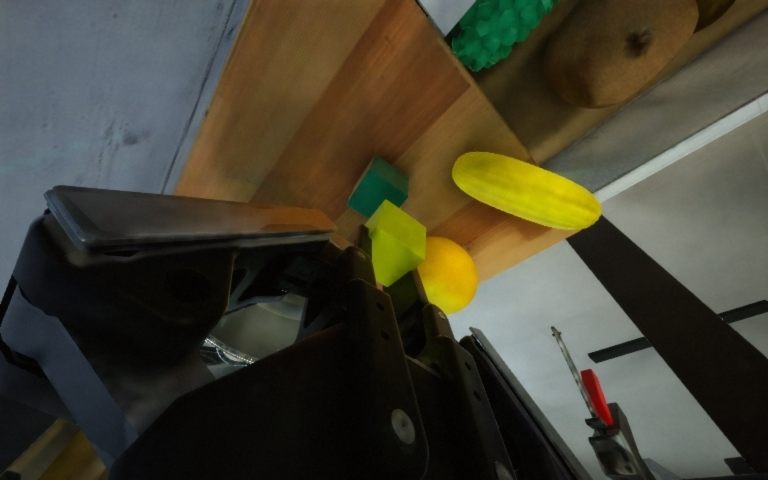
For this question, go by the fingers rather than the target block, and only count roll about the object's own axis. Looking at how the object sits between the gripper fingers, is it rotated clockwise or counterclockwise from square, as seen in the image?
Counterclockwise
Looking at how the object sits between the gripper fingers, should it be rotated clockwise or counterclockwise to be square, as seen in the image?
Clockwise
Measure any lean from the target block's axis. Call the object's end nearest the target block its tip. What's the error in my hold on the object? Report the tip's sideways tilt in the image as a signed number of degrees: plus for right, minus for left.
3°
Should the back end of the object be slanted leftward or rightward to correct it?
It should be slanted rightward.
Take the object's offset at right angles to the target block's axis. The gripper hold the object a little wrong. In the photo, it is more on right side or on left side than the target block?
Right side
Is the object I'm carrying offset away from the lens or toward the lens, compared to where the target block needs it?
It's offset away from the lens.
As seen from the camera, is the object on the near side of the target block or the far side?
far
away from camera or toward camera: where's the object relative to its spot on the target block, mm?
away from camera, 6 mm
